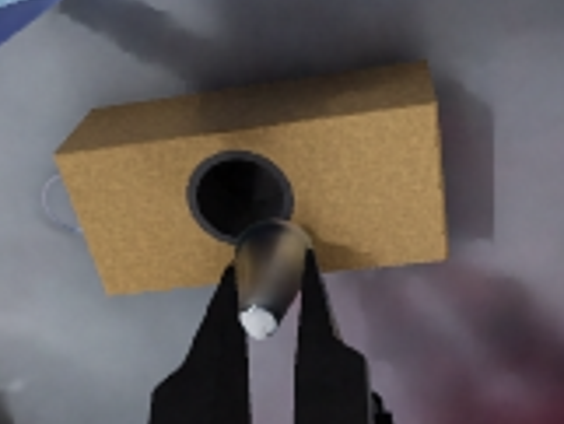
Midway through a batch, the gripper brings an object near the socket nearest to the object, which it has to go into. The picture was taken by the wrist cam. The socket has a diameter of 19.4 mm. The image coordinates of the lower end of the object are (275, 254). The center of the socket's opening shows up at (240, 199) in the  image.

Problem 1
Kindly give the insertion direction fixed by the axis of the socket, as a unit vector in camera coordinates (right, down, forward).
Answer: [0.06, -0.54, 0.84]

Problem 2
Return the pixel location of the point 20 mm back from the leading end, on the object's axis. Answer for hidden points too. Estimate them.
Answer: (264, 299)

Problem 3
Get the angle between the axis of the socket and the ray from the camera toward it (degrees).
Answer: 29 degrees

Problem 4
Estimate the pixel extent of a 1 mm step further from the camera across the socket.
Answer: 4.0

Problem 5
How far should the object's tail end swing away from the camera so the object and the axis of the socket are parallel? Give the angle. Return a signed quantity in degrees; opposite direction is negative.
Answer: 5

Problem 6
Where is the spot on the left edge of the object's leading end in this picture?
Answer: (235, 244)

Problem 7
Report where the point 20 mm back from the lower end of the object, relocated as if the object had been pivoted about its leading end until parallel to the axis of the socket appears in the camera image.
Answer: (265, 306)

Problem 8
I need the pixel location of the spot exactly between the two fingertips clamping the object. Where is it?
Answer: (271, 257)

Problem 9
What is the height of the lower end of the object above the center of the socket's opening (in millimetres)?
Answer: 2.4 mm

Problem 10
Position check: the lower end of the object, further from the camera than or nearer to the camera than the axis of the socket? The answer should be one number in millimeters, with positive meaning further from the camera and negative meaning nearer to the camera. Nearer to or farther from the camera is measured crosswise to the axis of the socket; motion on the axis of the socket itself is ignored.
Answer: 10.2

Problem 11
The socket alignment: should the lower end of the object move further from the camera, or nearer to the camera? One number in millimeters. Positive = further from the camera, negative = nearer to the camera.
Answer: -10.2

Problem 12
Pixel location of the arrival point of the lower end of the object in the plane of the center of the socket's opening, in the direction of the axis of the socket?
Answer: (276, 249)

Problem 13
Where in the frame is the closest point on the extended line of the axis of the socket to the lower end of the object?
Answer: (238, 205)

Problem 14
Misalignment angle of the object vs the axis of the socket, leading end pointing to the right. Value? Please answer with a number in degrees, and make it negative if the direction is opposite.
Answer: 2
